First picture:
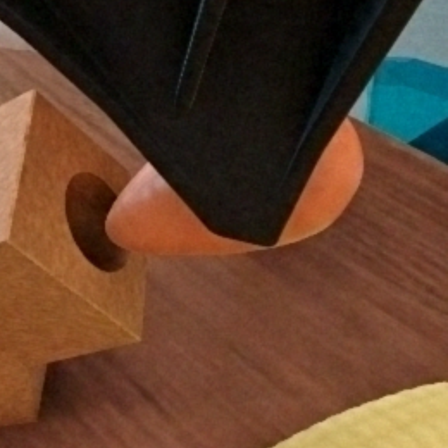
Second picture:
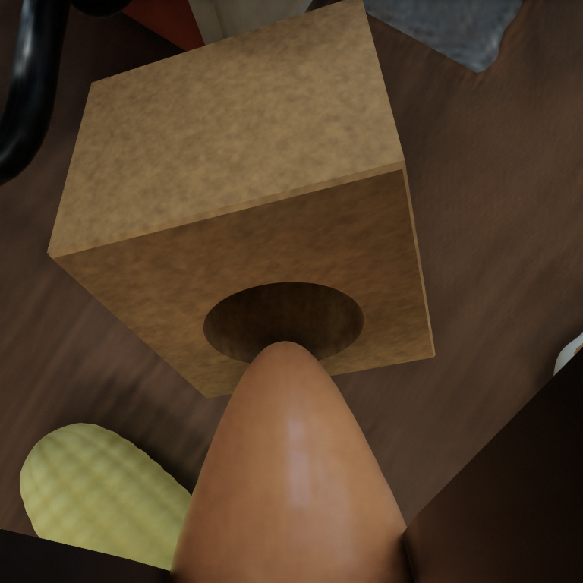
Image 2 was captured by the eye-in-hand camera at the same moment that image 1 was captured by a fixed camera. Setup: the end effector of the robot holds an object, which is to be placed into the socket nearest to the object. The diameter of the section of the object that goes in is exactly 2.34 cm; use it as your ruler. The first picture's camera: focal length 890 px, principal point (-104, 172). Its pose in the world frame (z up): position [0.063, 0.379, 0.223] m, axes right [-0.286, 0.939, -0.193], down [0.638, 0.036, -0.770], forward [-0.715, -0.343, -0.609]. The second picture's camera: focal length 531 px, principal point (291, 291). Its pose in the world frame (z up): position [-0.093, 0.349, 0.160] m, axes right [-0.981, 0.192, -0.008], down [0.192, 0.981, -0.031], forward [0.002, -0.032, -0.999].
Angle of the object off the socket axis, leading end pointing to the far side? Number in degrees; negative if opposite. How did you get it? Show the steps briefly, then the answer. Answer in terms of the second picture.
Leading end at (283, 346)
30 mm back along its center line: (294, 554)
If it were straight, that would be at (295, 557)
The difference has a component of 2.7 px to the near side
At about 1.3 px/mm, that's 2.7 / 1.3 = 2.1 mm
Its rear end leans asin(2.1 / 30) = 4° that way, so its leading end points to the far side
Answer: 4
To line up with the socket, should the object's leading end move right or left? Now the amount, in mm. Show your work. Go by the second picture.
Leading end at (283, 346), socket at (284, 329)
Gap along the axis ≈ 0.8 mm
Pushed straight in, it lands at (283, 341)
Its miss has a component of 2.2 px left
Scale that way ≈ 6.46 px/mm
Offset = 2.2 / 6.46 = 0.3 mm
Answer: 0.3 mm right
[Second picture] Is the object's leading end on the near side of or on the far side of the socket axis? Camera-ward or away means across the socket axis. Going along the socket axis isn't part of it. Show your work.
The second picture: leading end at (283, 346), socket at (284, 329)
The first picture: leading end at (110, 233), socket at (98, 221)
Let g be the gap along the axis, d the offset away from the second picture's camera, and s the offset to the right in the second picture
s ≈ -0.3 mm
In the second picture it looks 2.7 mm out along the axis: 0.86 g + 0.51 d = 2.7
In the first picture it looks 3.5 mm across the axis (down is positive): 0.86 d - 0.52 s = 3.5
Solving: g = 0.8 mm, d = 3.9 mm
Answer: Far side
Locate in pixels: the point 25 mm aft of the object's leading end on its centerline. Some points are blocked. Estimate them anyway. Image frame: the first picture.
(201, 195)
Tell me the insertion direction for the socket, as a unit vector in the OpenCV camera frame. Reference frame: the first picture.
[-0.65, 0.32, 0.69]
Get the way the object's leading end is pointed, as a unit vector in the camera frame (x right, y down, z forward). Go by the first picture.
[-0.60, 0.37, 0.71]
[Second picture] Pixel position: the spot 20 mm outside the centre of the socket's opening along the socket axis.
(292, 461)
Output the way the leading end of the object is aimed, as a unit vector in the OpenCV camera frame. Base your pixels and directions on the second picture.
[-0.05, -0.78, 0.63]
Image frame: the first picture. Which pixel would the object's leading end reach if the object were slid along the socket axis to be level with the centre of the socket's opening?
(108, 234)
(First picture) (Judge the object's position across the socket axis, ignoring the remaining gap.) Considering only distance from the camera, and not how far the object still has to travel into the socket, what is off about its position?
It is too far from the camera
